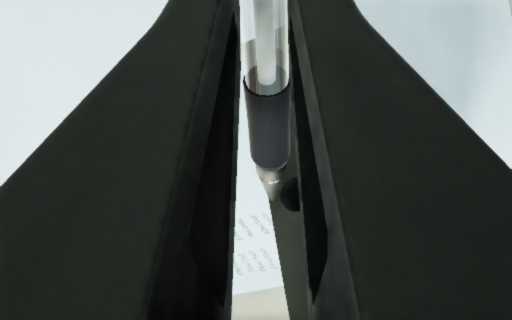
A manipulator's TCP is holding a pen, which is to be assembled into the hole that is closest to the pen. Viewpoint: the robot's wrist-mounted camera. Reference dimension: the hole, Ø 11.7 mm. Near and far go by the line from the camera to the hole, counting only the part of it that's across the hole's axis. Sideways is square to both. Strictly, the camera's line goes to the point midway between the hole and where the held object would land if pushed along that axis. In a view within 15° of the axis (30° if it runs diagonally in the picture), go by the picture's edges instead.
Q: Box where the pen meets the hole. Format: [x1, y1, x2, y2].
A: [160, 110, 330, 280]
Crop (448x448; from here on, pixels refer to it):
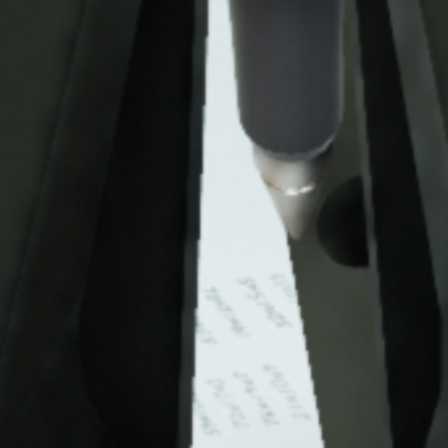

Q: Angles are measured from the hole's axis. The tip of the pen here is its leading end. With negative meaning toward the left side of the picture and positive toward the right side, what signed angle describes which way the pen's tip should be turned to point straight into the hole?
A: +20°

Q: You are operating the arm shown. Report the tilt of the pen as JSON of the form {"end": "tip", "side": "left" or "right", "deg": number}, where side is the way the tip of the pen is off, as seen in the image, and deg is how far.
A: {"end": "tip", "side": "left", "deg": 20}
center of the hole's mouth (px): (364,220)
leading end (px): (296,236)
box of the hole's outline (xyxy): [316, 173, 413, 268]
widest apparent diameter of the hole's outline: 103 px
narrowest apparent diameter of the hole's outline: 88 px
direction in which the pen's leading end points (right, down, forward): [0.05, 0.56, 0.82]
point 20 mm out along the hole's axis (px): (297,142)
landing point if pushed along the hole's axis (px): (300,241)
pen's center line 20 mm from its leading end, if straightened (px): (222,160)
